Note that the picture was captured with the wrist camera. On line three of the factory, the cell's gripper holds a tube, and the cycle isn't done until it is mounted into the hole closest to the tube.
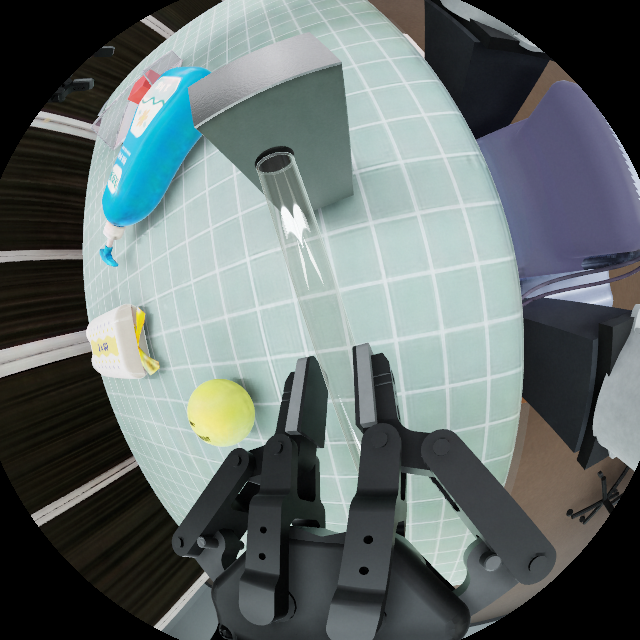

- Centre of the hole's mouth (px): (274, 159)
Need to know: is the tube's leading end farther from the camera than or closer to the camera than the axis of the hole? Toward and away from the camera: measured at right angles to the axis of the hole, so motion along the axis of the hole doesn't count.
Closer
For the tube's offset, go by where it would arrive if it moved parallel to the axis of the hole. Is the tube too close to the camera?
Yes.
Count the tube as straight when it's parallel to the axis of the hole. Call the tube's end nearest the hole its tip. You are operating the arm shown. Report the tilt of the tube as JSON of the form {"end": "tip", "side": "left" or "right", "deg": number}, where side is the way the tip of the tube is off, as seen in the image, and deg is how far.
{"end": "tip", "side": "right", "deg": 3.3}
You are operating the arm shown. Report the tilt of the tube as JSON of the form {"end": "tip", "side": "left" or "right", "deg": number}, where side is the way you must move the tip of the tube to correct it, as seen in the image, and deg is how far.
{"end": "tip", "side": "left", "deg": 3.3}
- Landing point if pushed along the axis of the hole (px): (273, 158)
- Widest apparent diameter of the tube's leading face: 40 px
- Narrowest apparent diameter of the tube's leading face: 20 px
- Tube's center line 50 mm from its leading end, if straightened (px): (310, 250)
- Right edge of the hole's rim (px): (294, 152)
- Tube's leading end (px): (275, 163)
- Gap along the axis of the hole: 3.3 mm
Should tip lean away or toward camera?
away
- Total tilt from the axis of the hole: 6.2 degrees
